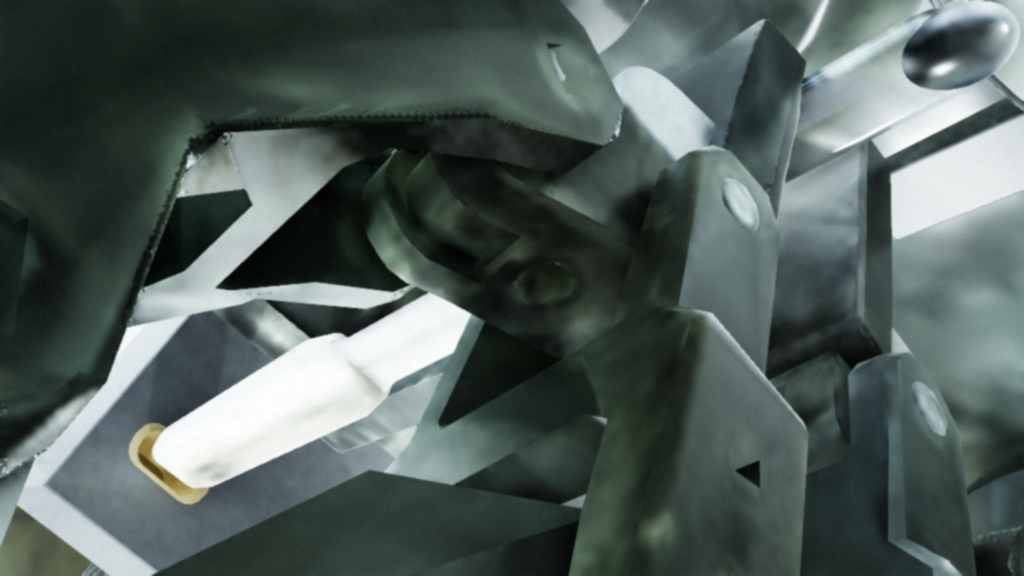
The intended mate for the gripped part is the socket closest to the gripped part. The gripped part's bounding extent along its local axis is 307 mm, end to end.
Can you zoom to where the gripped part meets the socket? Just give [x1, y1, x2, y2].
[80, 336, 320, 576]
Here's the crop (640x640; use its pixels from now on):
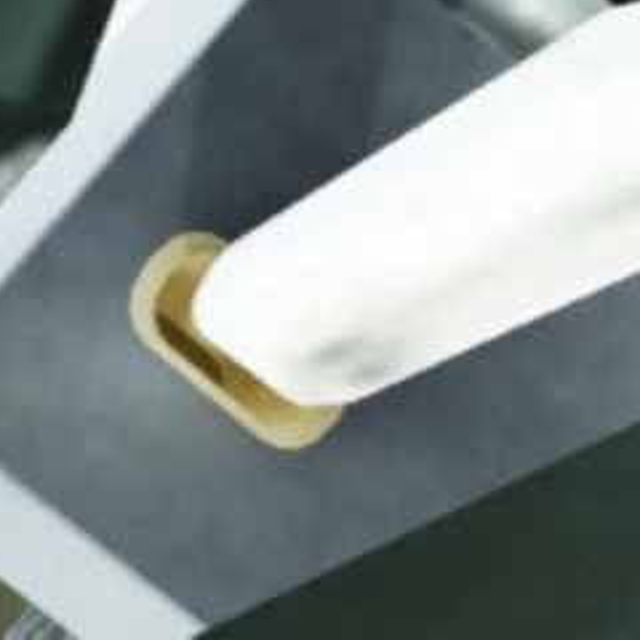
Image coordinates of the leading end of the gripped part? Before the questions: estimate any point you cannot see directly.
[262, 340]
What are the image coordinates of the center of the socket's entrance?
[245, 340]
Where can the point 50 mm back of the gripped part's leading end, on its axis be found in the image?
[475, 222]
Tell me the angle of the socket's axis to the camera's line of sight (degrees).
25°
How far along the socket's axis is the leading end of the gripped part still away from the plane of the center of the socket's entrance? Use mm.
3.6 mm
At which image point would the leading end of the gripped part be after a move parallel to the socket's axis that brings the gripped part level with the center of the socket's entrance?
[246, 342]
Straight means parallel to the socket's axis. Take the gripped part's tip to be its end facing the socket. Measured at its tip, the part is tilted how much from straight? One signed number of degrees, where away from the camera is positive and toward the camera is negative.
+4°
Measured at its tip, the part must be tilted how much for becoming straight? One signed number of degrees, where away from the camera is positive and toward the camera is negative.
-4°
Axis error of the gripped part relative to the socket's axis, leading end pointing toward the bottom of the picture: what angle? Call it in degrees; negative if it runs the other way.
9
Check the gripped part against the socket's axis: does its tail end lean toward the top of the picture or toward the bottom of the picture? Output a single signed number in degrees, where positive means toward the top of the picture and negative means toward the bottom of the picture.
9
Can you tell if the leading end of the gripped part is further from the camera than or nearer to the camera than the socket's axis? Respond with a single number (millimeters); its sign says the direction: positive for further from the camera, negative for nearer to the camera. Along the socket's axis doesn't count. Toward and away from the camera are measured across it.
0.1
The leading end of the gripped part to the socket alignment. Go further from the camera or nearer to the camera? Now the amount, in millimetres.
nearer, 0.1 mm
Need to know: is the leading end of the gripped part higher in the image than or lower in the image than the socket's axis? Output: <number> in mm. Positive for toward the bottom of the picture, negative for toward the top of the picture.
0.2
